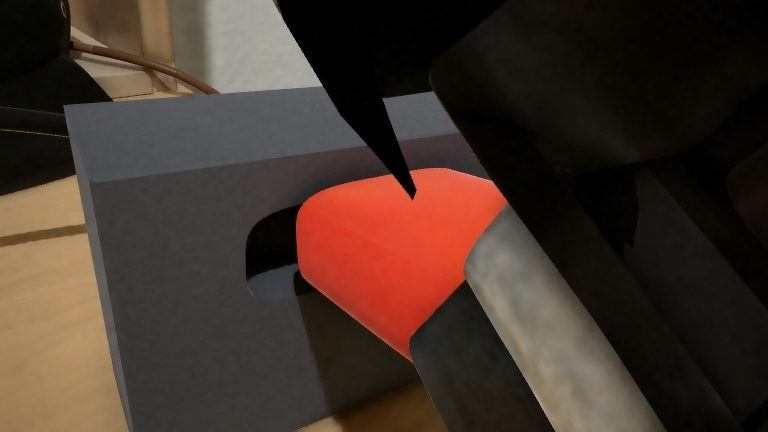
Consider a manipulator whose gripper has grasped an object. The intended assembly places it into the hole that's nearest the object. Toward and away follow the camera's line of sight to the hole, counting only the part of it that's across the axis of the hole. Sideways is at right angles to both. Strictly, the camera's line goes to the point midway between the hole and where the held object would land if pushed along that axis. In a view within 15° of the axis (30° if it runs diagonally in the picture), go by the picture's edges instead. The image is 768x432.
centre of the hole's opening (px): (342,242)
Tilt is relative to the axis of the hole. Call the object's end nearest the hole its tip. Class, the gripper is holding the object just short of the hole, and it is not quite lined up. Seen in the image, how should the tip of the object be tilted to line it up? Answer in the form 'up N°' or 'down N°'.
up 9.1°
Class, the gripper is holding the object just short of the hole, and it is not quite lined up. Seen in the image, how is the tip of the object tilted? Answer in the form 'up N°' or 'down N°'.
down 9.1°
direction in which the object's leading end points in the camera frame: [-0.54, -0.24, 0.80]
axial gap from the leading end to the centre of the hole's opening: 5 mm
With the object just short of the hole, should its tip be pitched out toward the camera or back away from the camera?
Out toward the camera
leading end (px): (385,223)
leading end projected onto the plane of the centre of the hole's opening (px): (374,213)
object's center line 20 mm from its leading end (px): (447,251)
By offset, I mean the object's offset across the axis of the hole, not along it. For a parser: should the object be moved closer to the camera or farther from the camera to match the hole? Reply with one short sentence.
It should be moved closer to the camera.
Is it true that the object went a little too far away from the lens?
Yes
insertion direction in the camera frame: [-0.52, -0.45, 0.73]
